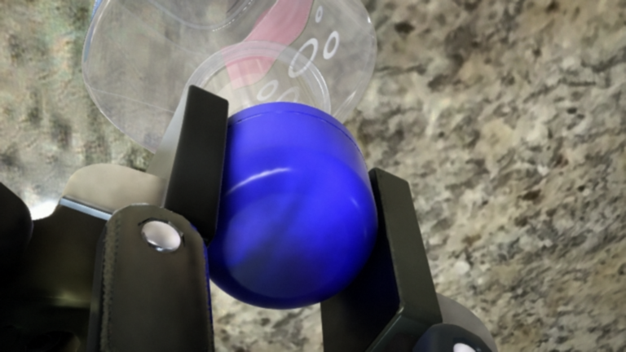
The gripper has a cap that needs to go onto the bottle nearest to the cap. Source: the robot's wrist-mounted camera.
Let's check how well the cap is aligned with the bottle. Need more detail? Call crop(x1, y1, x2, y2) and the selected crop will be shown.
crop(130, 70, 370, 310)
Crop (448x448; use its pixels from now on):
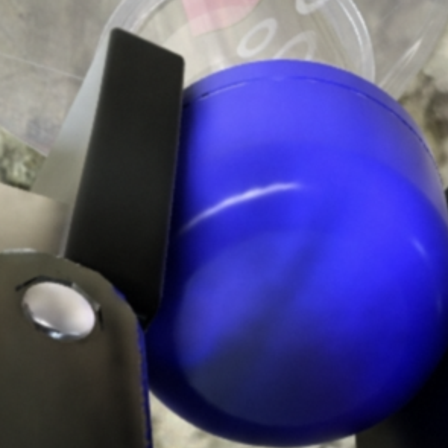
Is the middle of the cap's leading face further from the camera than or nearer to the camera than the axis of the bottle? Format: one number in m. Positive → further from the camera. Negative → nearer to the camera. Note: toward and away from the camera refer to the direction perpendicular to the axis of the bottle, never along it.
0.0004
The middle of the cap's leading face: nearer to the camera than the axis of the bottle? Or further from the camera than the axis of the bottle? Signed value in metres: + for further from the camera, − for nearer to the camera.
0.0004
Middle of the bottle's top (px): [267, 169]
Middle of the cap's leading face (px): [280, 207]
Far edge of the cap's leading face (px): [326, 333]
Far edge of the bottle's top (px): [303, 269]
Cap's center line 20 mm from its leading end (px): [291, 326]
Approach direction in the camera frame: [-0.21, -0.47, 0.86]
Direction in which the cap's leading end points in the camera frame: [-0.08, -0.48, 0.87]
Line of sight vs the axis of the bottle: 29°
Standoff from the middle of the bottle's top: 0.0073 m
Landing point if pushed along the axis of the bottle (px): [268, 172]
